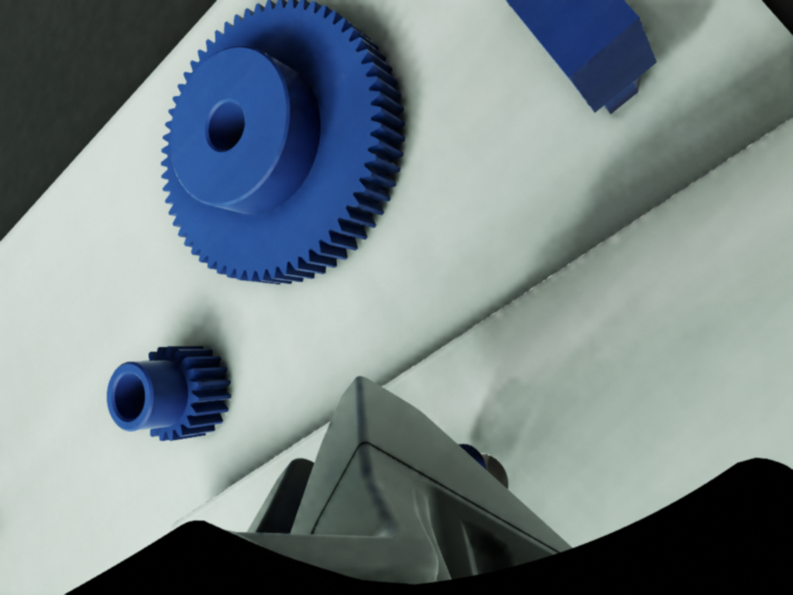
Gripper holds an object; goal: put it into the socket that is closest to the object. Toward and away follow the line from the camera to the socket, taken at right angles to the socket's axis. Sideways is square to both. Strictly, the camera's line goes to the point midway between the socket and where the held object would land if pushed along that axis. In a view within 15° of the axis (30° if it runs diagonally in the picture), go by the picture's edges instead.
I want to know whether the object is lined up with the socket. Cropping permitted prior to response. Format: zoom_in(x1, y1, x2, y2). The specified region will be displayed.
zoom_in(360, 410, 510, 560)
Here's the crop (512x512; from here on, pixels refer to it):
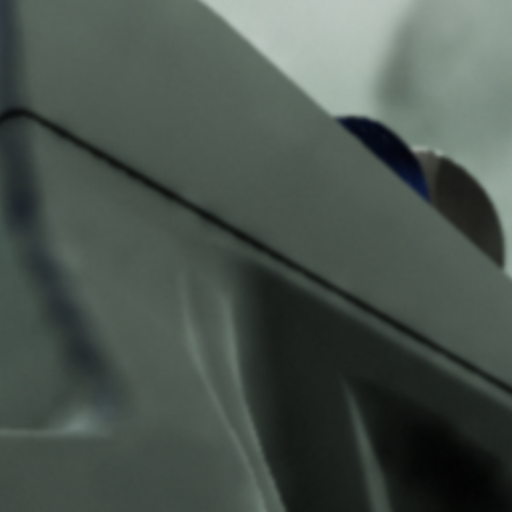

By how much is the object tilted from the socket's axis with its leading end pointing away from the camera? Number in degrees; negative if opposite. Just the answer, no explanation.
-3

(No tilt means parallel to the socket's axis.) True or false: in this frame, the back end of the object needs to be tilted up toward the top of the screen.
False

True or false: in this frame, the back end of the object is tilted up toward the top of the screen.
True

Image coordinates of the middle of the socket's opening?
(415, 243)

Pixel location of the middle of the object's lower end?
(357, 201)

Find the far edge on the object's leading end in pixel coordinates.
(291, 231)

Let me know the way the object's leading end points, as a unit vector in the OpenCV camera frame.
[0.58, 0.16, 0.80]

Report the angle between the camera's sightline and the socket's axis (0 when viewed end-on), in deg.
25 degrees

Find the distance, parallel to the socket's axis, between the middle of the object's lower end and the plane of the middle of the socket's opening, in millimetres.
5 mm

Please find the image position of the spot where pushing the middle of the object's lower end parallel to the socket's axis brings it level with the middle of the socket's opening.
(399, 183)
